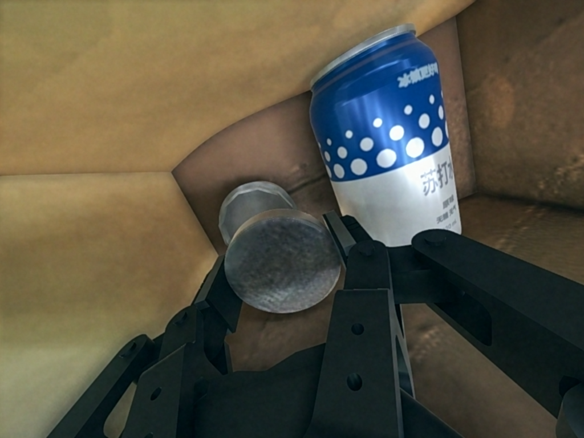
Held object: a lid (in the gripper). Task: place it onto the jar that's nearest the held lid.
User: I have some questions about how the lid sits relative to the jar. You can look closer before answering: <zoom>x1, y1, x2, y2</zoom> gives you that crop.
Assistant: <zoom>150, 110, 390, 350</zoom>
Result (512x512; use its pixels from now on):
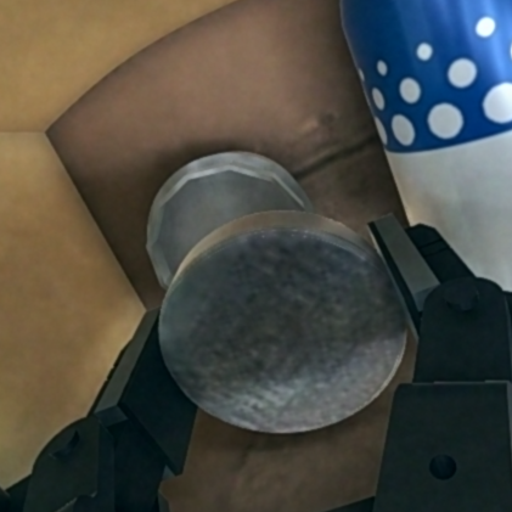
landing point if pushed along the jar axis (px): [283, 272]
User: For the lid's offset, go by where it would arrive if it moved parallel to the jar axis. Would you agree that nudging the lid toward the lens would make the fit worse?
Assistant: No
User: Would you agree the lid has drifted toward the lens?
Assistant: No
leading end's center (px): [284, 314]
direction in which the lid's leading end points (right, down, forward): [-0.04, -0.39, 0.92]
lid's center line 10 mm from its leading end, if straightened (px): [284, 335]
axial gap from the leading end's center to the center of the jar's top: 27 mm
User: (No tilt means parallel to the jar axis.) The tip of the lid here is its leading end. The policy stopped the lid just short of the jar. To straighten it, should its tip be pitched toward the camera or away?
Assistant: Its tip should be pitched away from the camera.
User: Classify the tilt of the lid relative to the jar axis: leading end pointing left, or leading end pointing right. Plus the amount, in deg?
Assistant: 0°
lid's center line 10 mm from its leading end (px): [284, 339]
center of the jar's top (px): [231, 248]
